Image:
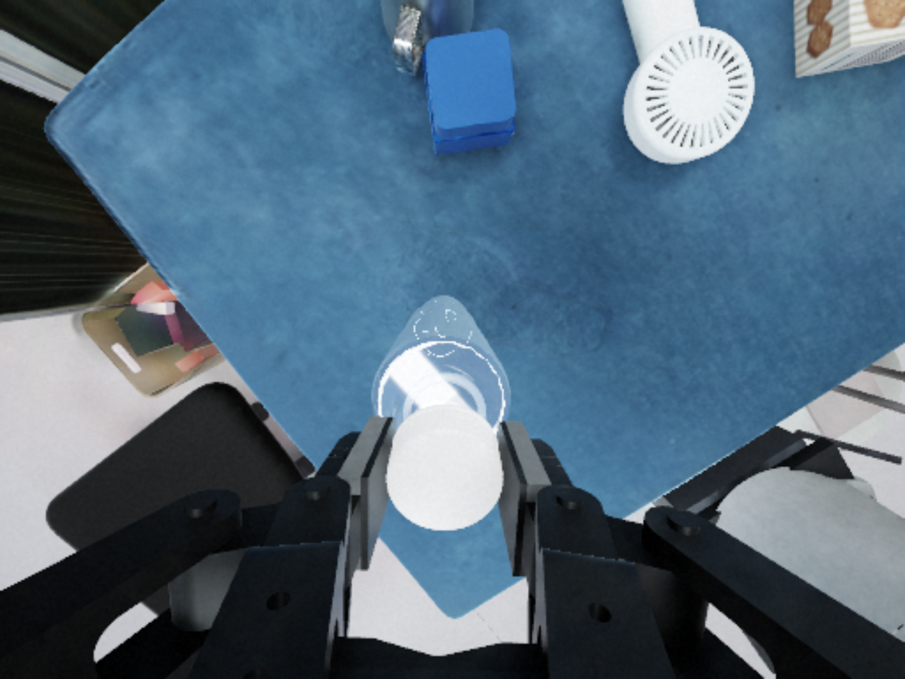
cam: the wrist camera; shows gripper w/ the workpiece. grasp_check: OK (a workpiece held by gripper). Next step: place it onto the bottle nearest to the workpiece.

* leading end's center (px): (445, 452)
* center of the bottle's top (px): (444, 415)
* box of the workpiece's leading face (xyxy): [391, 403, 498, 498]
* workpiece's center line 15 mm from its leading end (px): (444, 484)
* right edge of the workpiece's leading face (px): (498, 453)
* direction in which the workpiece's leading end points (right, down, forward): [-0.01, -0.27, 0.96]
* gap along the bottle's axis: 30.6 mm
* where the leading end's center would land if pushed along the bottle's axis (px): (445, 415)

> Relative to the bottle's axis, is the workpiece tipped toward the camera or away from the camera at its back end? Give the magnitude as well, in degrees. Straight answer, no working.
away, 5°

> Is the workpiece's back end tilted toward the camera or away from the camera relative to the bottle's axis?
away

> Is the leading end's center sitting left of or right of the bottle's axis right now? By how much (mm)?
right, 0.3 mm
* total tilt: 5°
